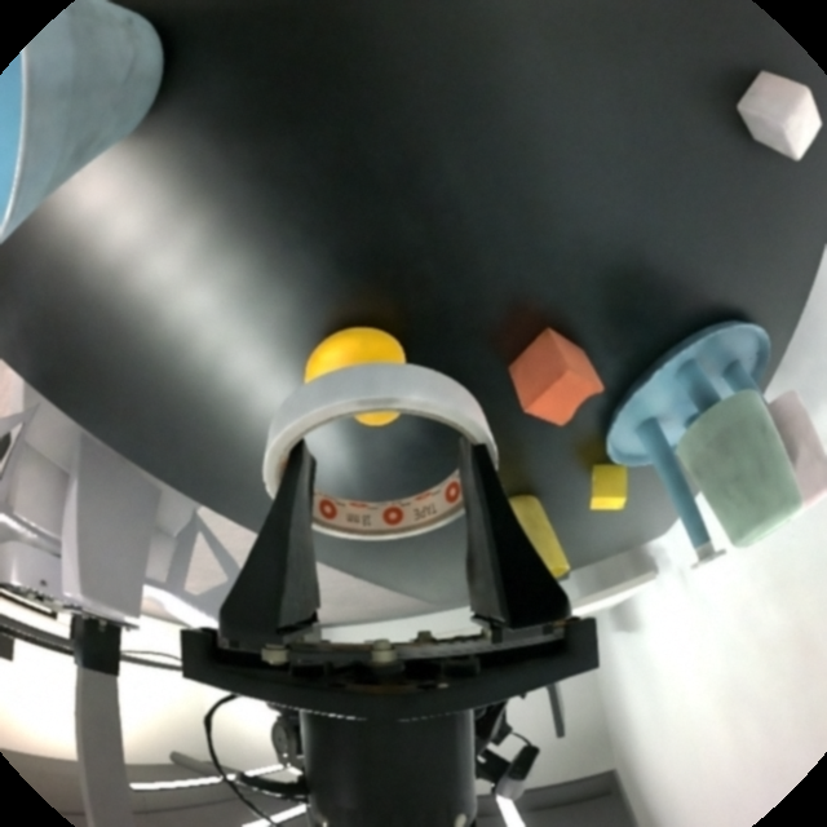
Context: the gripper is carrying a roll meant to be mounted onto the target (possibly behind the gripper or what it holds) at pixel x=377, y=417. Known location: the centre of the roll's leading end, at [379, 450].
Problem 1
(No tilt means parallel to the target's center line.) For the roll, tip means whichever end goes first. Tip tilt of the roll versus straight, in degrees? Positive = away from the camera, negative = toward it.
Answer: +7°
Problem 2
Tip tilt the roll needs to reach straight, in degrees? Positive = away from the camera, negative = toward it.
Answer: -7°
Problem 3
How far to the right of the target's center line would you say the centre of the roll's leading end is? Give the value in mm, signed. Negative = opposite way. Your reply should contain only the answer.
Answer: -0.2
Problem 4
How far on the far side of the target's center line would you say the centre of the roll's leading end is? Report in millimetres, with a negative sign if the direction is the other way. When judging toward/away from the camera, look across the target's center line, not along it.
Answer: -0.4
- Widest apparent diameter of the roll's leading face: 217 px
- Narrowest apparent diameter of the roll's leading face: 147 px
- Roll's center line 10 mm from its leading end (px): [381, 469]
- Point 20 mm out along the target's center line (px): [380, 455]
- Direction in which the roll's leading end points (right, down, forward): [-0.13, -0.69, 0.71]
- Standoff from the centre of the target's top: 17.8 mm
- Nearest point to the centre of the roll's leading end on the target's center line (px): [380, 451]
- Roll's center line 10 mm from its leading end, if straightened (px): [381, 471]
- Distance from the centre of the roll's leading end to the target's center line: 0.5 mm
